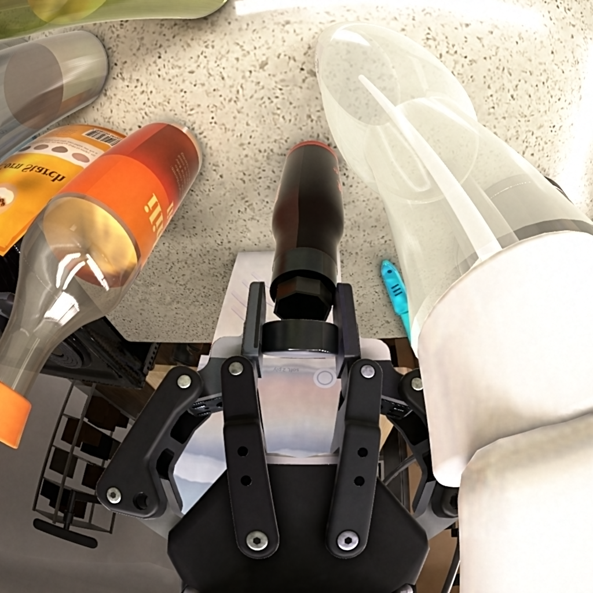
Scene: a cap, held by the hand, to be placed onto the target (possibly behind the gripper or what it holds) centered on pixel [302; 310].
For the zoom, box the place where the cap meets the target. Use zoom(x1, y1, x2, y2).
zoom(240, 270, 350, 380)
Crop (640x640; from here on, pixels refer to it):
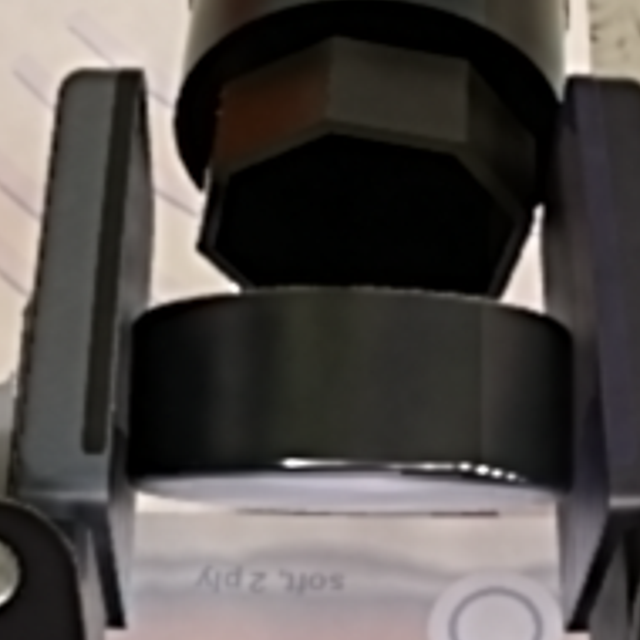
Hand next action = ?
Tilt the cap's rear end 3 degrees left and 26 degrees closer to the camera, pivoting on its leading end. Move the cap 2.8 mm farther from the camera. Then guide it straight on.
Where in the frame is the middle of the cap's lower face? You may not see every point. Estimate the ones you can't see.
[351, 328]
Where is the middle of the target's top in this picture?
[363, 236]
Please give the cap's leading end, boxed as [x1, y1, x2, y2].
[130, 283, 573, 363]
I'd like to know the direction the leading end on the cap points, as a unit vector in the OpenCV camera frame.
[0.03, -0.96, 0.27]
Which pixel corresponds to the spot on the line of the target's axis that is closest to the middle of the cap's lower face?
[355, 351]
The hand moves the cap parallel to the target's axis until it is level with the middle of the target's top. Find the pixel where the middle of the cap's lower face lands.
[359, 213]
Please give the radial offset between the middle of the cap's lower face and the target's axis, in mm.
2.9 mm
